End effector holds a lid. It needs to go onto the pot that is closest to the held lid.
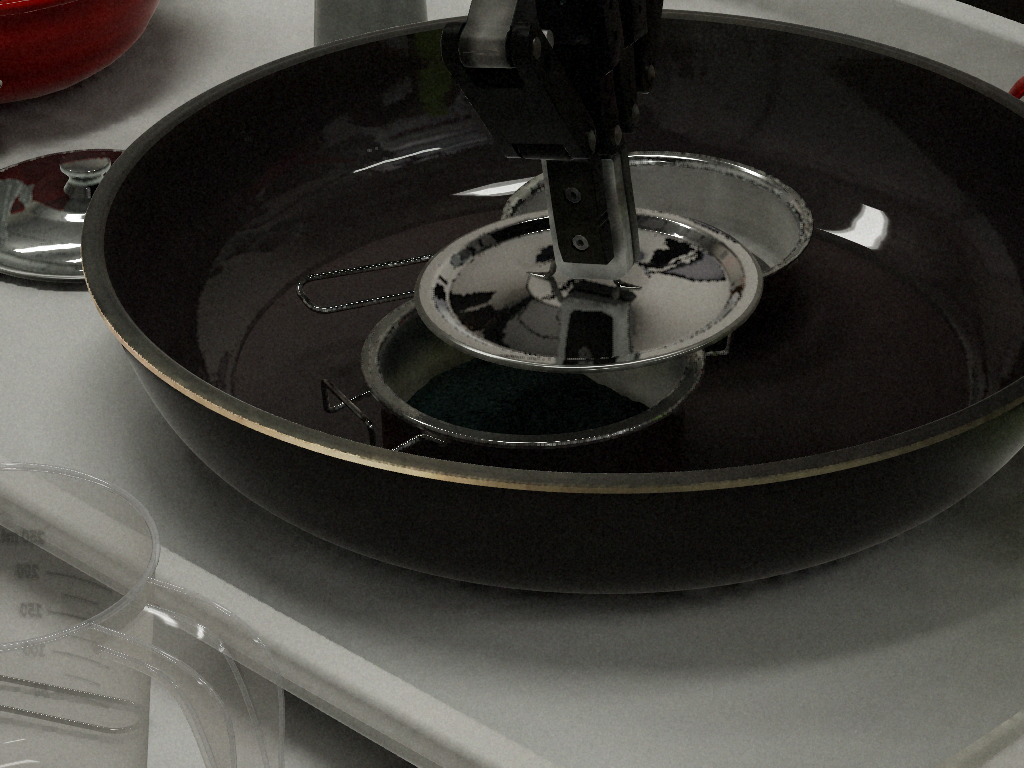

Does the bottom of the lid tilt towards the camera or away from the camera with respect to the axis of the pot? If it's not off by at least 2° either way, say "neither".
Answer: neither

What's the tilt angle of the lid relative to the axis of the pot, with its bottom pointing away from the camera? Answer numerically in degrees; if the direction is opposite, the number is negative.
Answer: -0.8

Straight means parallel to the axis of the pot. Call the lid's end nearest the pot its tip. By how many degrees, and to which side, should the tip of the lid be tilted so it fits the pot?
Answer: 2.3° to the left

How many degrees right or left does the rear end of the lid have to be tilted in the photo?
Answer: 2.3° right.

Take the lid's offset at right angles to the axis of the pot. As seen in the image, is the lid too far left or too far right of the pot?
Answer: Too far right

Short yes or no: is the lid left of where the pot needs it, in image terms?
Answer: No
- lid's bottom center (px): (588, 293)
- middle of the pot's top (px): (532, 354)
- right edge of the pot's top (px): (706, 354)
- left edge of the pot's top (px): (358, 354)
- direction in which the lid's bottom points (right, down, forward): [0.05, 0.87, 0.49]
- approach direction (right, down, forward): [0.01, 0.87, 0.50]
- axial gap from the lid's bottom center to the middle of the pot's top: 20.1 mm
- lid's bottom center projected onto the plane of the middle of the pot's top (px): (588, 354)
